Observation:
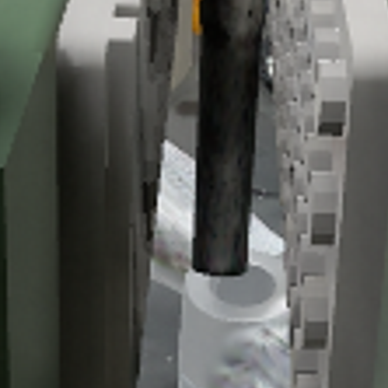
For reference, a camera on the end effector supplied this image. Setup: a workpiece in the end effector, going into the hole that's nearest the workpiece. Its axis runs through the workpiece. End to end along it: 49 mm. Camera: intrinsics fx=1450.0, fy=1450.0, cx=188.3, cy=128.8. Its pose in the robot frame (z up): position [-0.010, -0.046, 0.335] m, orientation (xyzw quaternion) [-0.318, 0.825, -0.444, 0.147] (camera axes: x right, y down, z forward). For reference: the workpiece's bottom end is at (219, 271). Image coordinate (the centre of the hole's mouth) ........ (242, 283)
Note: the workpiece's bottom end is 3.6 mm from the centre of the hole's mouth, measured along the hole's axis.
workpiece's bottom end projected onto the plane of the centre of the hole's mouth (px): (217, 299)
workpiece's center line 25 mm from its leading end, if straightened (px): (234, 51)
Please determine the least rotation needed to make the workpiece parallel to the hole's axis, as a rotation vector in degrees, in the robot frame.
[-2, -3, 0]
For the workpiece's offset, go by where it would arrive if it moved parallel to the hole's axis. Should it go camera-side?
No.
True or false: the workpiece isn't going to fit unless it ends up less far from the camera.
False
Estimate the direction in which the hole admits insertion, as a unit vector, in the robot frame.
[0.00, 0.00, -1.00]
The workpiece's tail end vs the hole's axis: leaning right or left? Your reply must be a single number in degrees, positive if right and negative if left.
-0.8
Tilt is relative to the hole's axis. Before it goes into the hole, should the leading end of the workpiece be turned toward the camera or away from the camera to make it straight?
away
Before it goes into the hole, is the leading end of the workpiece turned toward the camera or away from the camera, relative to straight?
toward
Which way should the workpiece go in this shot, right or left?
It should go right.
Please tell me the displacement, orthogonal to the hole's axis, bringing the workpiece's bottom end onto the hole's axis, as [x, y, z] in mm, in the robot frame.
[-0.2, -3.7, 0.0]
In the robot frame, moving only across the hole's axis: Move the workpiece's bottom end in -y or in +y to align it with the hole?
-y
